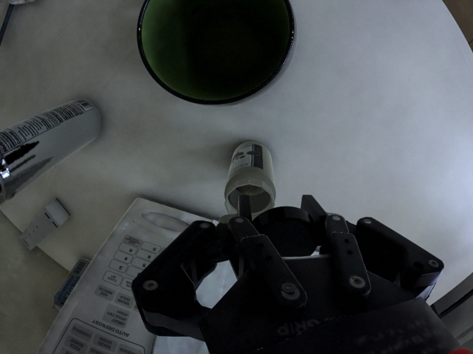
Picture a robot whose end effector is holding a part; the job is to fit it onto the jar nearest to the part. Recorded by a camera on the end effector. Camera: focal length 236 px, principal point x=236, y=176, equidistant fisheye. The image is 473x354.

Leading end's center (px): x=281, y=233
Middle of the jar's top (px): x=249, y=204
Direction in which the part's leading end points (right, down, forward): [-0.01, -0.50, 0.87]
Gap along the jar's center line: 35.5 mm
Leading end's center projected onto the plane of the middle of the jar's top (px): x=277, y=202
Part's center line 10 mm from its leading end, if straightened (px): x=282, y=244
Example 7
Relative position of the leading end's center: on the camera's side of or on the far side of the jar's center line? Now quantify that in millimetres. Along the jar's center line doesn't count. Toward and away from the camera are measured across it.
1.2 mm to the camera's side
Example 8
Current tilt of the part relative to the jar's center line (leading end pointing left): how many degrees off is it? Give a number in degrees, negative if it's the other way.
5
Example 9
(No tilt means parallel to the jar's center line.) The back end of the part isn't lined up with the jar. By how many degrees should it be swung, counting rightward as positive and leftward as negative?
-5°
